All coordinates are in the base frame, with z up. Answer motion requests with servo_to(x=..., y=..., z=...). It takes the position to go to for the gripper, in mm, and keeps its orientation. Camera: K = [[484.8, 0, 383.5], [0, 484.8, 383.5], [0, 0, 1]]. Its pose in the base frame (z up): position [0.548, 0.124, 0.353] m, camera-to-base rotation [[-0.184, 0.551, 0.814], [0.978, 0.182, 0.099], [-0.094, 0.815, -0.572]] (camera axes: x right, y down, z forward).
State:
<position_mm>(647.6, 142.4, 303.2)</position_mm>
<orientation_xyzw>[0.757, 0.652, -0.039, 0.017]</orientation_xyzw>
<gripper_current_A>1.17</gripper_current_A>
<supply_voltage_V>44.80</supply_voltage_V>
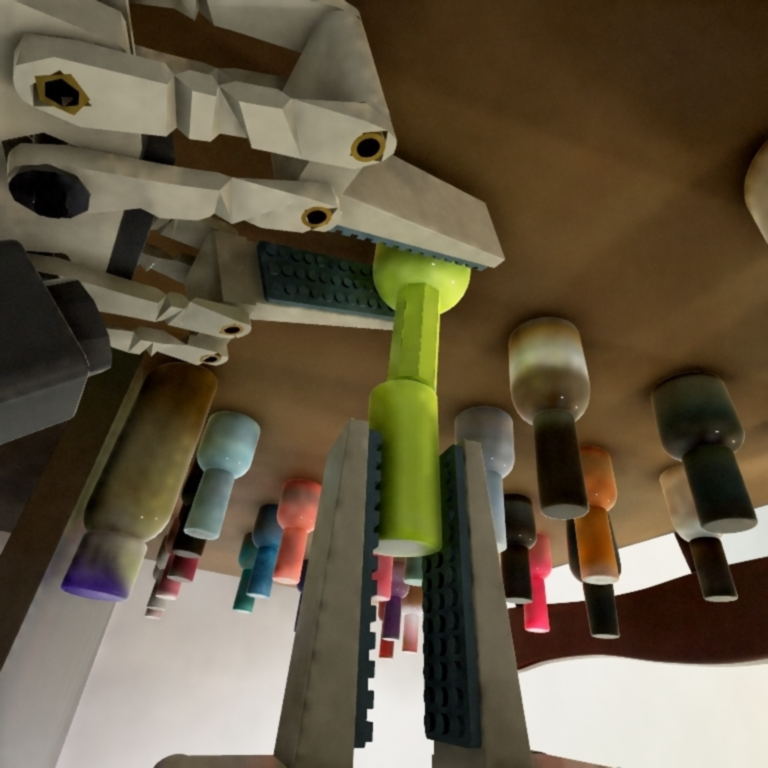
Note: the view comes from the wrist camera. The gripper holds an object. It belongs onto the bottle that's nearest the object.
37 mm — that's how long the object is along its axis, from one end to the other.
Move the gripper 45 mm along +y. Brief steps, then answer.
Now at (647.6, 142.4, 303.2)
Move by (0.0, 45.0, 0.0)
x: 647.6 + 0.0 = 647.6
y: 142.4 + 45.0 = 187.4
z: 303.2 + 0.0 = 303.2
Answer: servo_to(x=647.6, y=187.4, z=303.2)

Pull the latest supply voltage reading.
44.80 V

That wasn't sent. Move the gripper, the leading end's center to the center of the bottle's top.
servo_to(x=648.8, y=144.5, z=300.1)
